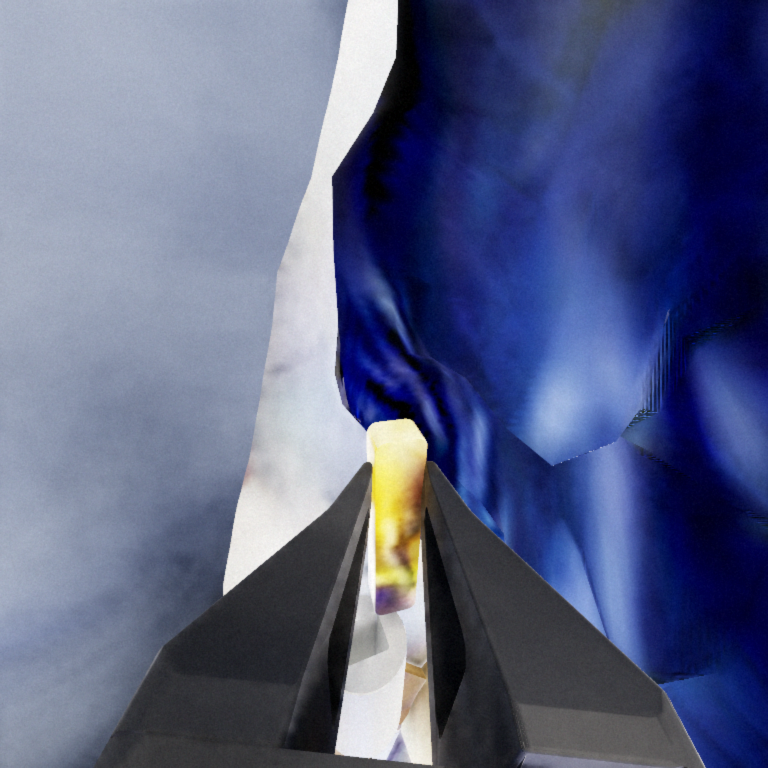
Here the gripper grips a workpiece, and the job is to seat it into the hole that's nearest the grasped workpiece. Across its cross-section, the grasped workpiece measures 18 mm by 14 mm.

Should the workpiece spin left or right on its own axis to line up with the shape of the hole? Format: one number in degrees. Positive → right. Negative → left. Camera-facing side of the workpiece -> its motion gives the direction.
+6.9
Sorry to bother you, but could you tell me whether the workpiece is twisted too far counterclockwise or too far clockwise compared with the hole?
Clockwise
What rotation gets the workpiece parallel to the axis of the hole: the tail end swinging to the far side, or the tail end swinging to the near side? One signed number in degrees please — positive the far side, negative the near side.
+1.2
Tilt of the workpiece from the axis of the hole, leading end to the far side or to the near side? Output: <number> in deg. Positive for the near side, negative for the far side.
-1.2
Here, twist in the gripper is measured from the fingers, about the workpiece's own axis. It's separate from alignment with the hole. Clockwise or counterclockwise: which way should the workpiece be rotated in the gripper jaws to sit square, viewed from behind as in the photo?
Clockwise
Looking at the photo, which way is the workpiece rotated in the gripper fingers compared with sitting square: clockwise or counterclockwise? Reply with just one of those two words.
counterclockwise
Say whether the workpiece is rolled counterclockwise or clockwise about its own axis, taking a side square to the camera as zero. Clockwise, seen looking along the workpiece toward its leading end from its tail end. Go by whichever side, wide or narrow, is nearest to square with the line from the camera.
counterclockwise
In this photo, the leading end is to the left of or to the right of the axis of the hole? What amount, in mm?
11.9 mm right
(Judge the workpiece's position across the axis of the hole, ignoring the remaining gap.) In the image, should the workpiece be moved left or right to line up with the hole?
Left
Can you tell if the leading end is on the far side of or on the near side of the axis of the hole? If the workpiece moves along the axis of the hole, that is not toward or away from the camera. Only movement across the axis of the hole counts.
far side
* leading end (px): (391, 597)
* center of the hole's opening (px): (362, 638)
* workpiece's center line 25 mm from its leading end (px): (392, 557)
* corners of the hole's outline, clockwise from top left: (336, 628), (377, 612), (390, 648), (345, 667)
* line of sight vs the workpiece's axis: 33.3 degrees
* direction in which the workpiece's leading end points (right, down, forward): [-0.01, 0.92, 0.40]
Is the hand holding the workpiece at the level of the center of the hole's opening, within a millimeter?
no
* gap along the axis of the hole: 18.0 mm
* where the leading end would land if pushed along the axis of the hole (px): (389, 623)
